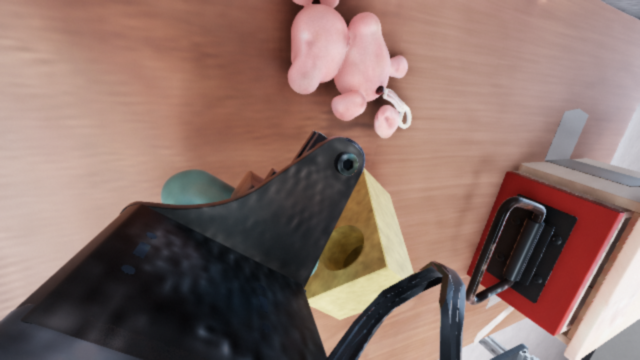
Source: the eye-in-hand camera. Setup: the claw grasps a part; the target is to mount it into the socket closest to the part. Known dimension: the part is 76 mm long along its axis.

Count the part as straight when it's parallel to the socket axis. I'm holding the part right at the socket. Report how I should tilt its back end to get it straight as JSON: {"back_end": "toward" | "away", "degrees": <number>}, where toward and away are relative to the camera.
{"back_end": "toward", "degrees": 21}
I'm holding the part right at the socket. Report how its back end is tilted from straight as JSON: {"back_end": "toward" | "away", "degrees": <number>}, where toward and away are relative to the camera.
{"back_end": "away", "degrees": 21}
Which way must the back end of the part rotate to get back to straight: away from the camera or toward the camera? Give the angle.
Toward the camera, 21°
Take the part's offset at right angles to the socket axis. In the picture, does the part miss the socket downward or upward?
It misses downward in the picture.
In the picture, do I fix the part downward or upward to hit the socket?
Fix it upward in the picture.
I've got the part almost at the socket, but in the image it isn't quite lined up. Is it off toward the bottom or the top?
bottom
